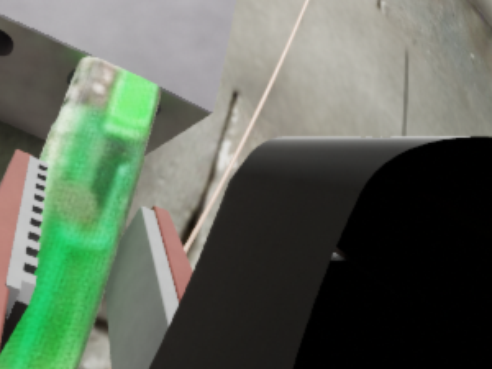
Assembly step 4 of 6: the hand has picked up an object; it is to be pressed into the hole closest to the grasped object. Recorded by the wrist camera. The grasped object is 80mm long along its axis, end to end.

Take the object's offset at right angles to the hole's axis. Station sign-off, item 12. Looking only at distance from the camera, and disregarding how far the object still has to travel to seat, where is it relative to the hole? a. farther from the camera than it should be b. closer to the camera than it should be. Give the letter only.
b
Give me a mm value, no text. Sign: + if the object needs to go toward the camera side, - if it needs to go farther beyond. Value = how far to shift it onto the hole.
-9.4
